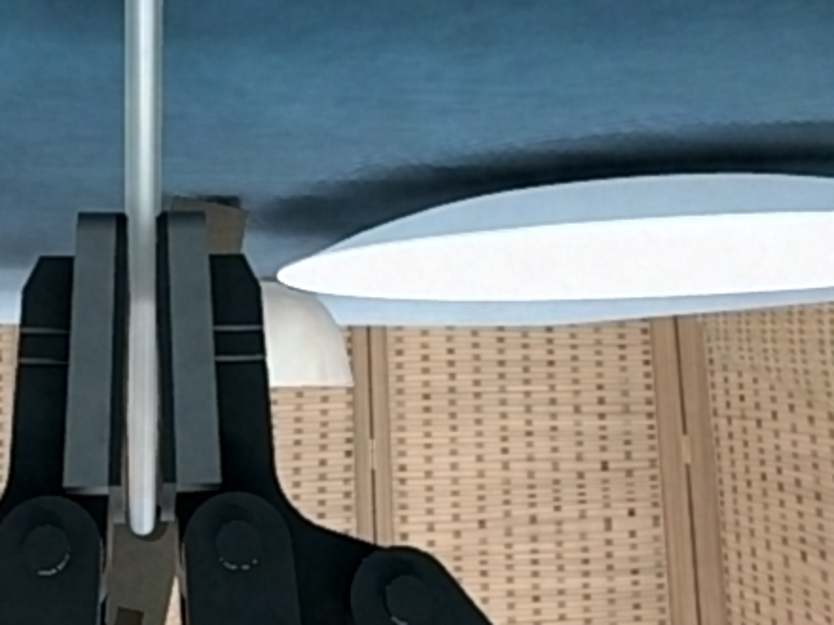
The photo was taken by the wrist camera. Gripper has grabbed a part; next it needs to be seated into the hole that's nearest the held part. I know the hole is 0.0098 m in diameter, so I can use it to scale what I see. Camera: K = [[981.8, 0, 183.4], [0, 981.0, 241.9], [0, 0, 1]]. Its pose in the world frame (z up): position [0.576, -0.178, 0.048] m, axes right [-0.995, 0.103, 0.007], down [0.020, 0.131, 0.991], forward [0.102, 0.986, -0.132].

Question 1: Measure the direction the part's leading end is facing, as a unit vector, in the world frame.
[0.13, 0.89, 0.44]

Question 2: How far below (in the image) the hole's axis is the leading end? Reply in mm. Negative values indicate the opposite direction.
-1.7

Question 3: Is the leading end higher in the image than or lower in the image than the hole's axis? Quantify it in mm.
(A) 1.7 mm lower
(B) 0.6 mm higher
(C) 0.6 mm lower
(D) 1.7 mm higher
D

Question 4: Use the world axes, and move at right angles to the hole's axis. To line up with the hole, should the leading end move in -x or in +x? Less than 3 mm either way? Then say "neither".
neither

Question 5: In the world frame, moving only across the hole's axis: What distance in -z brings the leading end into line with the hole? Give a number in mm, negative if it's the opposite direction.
-1.7

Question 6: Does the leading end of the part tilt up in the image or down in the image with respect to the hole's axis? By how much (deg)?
26 degrees down

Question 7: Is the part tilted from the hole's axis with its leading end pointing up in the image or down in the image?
Down

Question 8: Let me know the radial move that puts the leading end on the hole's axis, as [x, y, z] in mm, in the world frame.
[-1.7, 0.2, 1.7]

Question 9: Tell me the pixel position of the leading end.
[142, 523]

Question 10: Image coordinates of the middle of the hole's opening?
[149, 522]

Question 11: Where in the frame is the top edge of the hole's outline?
[149, 502]

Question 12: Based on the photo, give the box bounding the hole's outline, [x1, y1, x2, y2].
[129, 502, 168, 542]

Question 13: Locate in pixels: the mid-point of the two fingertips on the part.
[142, 285]

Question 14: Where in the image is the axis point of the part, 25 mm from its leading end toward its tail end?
[142, 488]

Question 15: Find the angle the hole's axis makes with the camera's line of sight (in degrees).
8

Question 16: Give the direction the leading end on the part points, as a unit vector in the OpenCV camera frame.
[-0.04, 0.55, 0.83]

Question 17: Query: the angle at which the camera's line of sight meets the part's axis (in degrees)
17

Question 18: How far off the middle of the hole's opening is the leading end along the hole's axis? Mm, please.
Can't tell exactly when looking along the axis: about 5 to 33 mm. A look from the side would help.

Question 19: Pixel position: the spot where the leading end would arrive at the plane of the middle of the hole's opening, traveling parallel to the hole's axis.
[142, 515]
